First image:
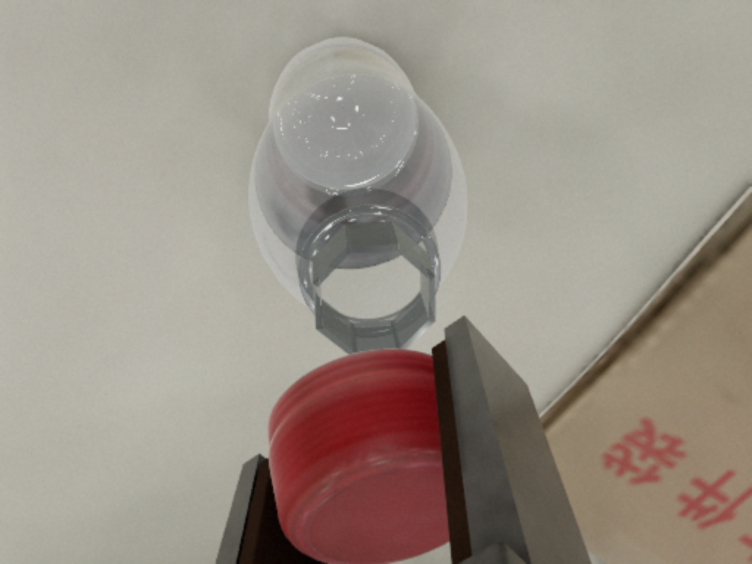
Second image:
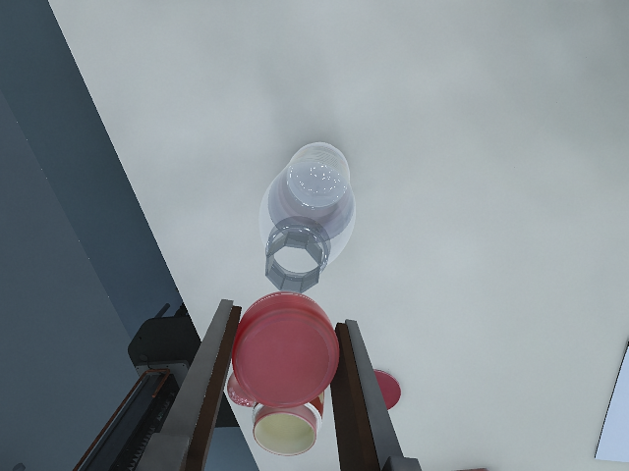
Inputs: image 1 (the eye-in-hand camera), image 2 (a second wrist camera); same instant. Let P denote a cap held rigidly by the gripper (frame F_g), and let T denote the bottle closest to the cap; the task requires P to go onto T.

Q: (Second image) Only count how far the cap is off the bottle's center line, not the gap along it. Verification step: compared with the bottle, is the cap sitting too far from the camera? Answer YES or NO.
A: YES
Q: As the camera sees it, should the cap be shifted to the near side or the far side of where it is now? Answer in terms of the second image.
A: the near side
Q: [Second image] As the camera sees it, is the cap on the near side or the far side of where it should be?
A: the far side
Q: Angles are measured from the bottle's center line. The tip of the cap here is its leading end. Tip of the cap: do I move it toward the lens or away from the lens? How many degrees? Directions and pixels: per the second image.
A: Toward the lens, 21°
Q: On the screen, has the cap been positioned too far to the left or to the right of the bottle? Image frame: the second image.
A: It has been positioned too far to the right.
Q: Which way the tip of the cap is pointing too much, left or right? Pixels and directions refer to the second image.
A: It points too much to the left.
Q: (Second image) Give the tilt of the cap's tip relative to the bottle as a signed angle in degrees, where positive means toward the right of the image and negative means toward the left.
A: -7°
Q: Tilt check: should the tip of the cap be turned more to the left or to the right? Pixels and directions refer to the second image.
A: right
